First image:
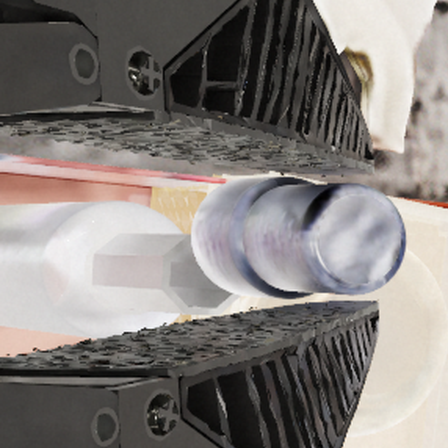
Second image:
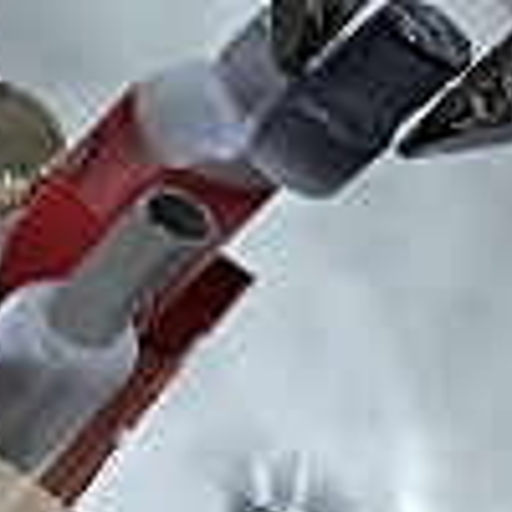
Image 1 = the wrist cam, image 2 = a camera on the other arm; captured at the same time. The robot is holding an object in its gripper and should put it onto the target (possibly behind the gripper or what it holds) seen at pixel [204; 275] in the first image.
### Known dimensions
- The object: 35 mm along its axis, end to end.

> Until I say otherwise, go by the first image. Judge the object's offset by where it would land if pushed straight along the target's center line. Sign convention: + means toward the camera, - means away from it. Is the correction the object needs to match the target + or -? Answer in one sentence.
The correction is -.
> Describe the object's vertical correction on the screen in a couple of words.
Move it down
